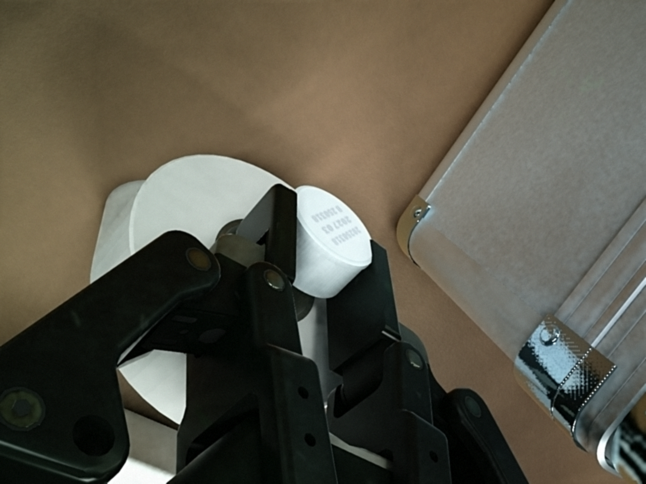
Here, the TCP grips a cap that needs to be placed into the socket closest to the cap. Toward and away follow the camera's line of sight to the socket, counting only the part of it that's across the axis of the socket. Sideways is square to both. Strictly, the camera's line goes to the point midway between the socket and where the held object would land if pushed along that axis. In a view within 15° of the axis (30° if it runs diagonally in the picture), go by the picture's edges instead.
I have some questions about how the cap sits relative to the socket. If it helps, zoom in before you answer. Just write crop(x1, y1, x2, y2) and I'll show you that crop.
crop(160, 160, 350, 350)
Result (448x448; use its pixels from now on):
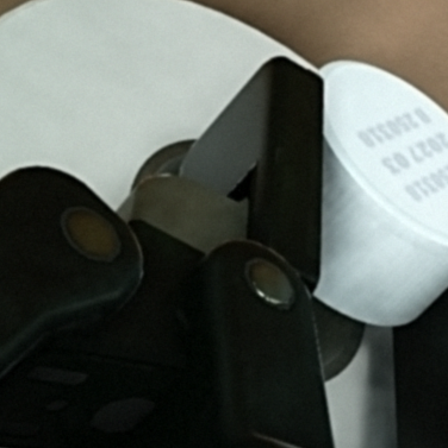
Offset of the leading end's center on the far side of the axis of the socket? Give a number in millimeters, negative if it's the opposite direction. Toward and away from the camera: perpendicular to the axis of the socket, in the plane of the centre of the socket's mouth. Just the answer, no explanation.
5
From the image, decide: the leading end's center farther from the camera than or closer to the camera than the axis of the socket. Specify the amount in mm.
5 mm farther
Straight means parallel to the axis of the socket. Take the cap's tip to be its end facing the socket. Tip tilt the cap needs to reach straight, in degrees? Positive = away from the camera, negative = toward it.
+6.3°
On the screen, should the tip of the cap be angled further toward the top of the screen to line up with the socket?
Yes
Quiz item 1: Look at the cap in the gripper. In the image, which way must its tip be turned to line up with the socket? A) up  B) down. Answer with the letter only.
A
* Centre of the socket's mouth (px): (252, 258)
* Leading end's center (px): (337, 229)
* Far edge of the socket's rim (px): (312, 208)
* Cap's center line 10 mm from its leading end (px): (386, 179)
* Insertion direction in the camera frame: [-0.63, 0.53, 0.57]
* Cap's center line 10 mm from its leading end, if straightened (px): (387, 187)
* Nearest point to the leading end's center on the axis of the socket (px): (294, 222)
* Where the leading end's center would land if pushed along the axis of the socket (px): (295, 265)
